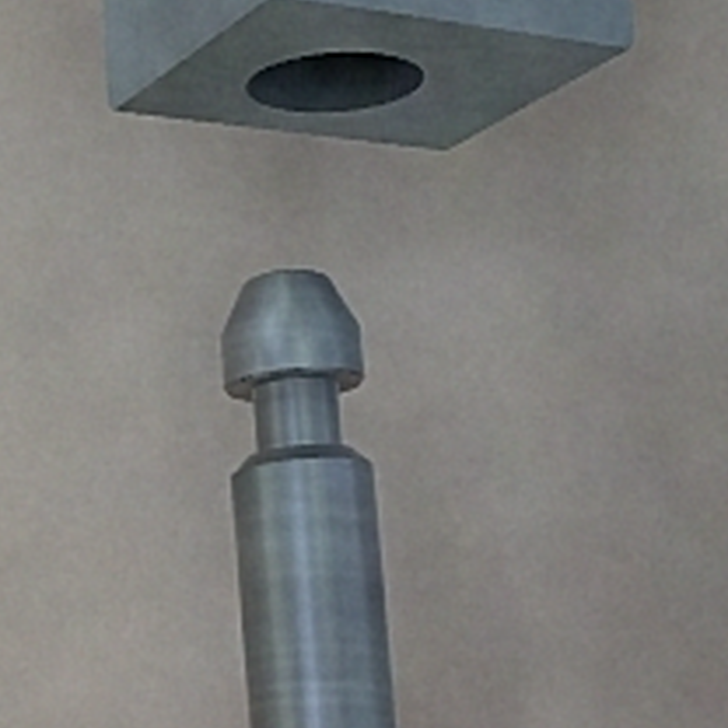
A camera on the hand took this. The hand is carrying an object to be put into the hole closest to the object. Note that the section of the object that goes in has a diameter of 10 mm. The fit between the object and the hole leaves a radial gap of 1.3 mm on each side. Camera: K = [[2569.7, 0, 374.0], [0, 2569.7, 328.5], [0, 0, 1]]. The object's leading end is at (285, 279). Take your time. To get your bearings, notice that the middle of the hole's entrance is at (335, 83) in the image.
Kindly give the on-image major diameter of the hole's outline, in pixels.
179 px

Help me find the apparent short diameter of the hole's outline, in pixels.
60 px

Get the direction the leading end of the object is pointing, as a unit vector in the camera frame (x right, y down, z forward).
[-0.09, -0.97, 0.23]

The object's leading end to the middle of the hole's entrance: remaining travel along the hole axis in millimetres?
13.3 mm

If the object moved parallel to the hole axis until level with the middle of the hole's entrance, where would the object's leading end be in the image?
(274, 100)

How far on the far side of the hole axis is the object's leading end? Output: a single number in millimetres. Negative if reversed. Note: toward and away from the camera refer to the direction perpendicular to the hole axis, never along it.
2.8

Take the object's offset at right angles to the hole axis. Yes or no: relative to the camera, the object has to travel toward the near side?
Yes

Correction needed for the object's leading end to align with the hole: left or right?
right

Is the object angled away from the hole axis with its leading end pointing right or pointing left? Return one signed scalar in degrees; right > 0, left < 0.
-1.1
